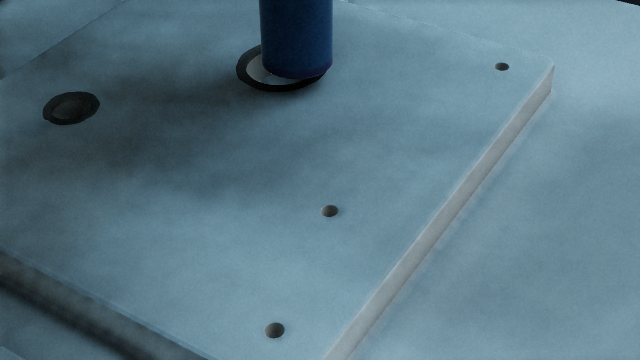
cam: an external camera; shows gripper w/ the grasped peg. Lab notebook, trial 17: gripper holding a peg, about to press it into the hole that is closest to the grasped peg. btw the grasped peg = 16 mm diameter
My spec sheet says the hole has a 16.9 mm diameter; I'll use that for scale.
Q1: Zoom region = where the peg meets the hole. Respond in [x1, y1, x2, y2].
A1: [180, 0, 380, 200]
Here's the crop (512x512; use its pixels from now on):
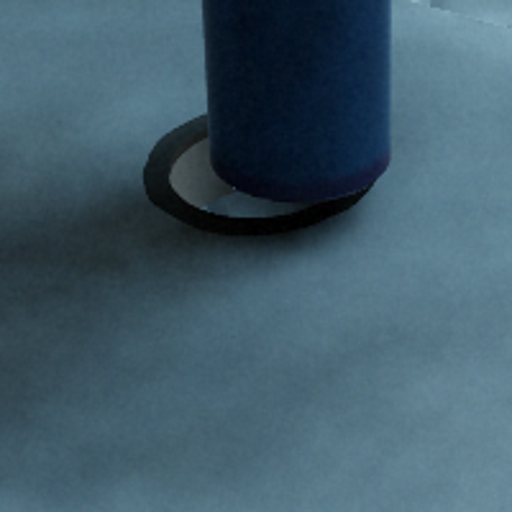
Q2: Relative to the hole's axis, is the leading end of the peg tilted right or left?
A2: Left
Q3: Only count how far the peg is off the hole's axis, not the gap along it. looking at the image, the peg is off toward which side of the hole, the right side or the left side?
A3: the right side
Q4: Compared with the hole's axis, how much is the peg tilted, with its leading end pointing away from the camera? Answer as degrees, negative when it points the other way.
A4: -3
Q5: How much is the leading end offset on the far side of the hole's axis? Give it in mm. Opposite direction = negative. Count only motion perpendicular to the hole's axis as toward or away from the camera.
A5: -6
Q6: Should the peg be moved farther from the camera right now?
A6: Yes
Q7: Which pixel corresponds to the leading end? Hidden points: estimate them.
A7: [300, 160]
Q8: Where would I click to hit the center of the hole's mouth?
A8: [261, 165]
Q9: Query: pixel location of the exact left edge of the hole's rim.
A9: [167, 172]
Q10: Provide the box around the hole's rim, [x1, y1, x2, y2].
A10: [168, 116, 354, 217]
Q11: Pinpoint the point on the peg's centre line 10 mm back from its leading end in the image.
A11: [298, 57]
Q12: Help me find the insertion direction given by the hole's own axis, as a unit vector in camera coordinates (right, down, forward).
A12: [0.05, 0.76, 0.65]
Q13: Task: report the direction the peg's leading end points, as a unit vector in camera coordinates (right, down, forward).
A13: [0.01, 0.80, 0.60]
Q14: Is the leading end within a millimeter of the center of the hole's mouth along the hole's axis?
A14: No
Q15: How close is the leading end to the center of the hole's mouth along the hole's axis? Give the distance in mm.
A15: 4 mm
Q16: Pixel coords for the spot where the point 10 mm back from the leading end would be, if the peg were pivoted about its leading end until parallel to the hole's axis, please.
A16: [293, 61]
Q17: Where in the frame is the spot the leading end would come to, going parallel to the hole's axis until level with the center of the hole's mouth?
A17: [303, 198]
